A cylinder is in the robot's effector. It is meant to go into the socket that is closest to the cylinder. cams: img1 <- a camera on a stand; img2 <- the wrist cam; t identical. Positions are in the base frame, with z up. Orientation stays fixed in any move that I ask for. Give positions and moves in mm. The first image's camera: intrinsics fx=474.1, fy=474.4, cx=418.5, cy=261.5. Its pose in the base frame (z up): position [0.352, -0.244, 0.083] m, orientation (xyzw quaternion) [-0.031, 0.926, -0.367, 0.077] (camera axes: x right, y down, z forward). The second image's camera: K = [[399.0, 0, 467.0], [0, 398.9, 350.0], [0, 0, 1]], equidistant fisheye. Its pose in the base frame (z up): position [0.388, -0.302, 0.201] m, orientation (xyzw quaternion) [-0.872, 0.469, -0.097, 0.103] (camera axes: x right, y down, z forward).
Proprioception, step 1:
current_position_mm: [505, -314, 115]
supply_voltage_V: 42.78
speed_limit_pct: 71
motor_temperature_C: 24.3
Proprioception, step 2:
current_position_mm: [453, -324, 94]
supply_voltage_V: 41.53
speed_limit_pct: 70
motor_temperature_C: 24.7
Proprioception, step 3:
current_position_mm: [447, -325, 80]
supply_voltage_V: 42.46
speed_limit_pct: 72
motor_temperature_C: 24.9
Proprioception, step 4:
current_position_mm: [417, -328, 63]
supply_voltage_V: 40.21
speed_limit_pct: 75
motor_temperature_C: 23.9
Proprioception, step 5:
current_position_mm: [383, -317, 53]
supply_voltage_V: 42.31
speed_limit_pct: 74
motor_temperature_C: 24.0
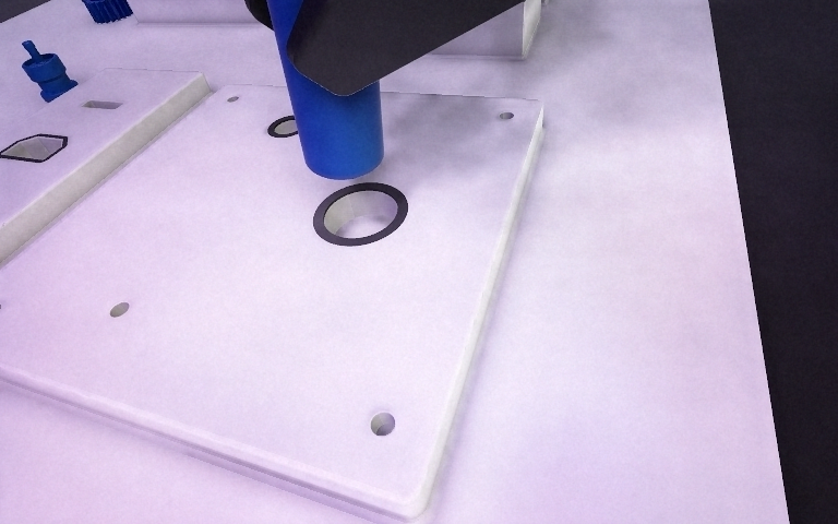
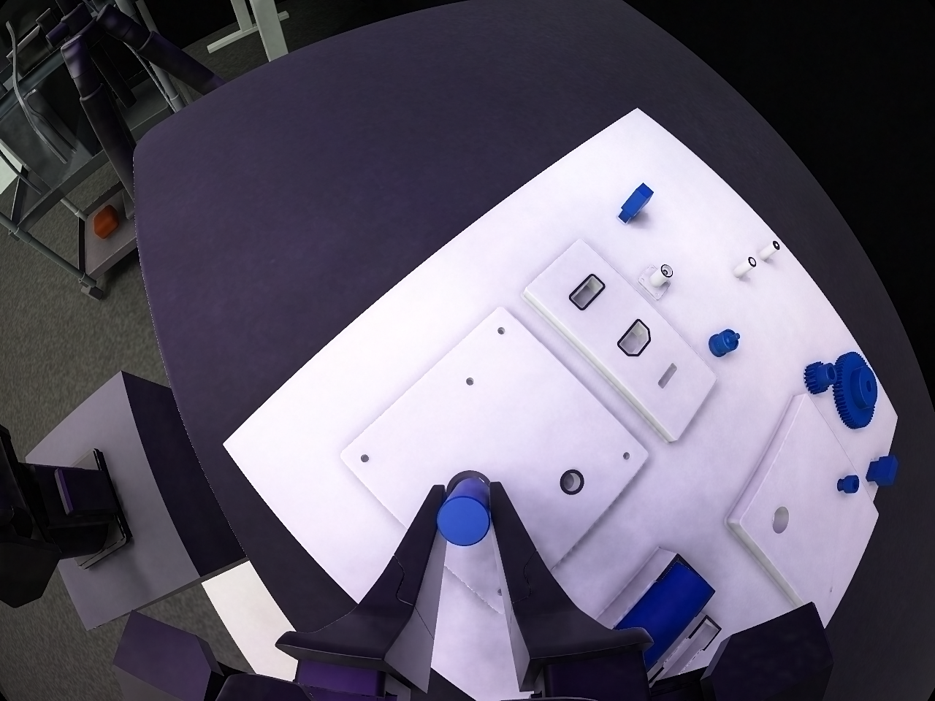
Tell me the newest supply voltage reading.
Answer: 42.31 V
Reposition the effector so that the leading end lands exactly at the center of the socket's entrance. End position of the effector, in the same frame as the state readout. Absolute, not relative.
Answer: [383, -317, 38]
